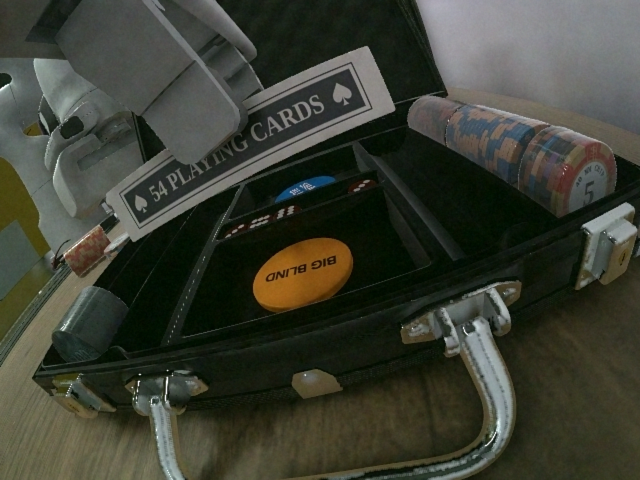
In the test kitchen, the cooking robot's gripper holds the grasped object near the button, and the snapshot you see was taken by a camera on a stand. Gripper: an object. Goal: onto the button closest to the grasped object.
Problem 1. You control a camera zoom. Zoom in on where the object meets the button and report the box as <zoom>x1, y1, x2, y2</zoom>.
<zoom>120, 0, 480, 360</zoom>
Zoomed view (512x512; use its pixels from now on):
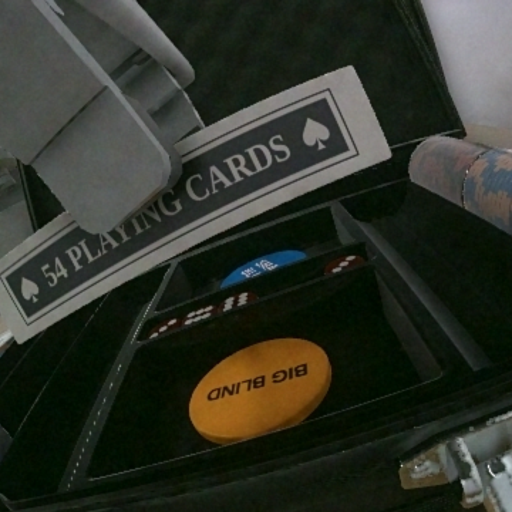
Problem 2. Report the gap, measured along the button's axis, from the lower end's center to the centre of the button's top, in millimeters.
52 mm
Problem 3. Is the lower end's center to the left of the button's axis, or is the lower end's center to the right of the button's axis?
right
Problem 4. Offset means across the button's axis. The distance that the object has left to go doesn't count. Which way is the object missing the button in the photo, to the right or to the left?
It's missing it to the right.
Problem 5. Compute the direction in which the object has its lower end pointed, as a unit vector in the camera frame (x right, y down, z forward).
[0.42, 0.83, 0.37]
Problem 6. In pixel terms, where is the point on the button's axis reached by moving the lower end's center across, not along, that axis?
[186, 234]
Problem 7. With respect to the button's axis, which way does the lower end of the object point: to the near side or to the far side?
near side
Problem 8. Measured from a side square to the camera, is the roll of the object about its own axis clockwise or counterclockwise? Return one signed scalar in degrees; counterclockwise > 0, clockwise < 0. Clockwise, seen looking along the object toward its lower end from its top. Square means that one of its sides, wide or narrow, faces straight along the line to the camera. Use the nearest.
-12.8
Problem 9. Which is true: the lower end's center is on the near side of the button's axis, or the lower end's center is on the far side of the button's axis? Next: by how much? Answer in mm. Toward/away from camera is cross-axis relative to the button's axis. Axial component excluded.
near side, 5 mm
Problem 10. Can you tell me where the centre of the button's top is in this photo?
[255, 381]
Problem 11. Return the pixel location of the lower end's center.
[203, 230]
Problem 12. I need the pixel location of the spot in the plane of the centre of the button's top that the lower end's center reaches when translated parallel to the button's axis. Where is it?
[272, 382]
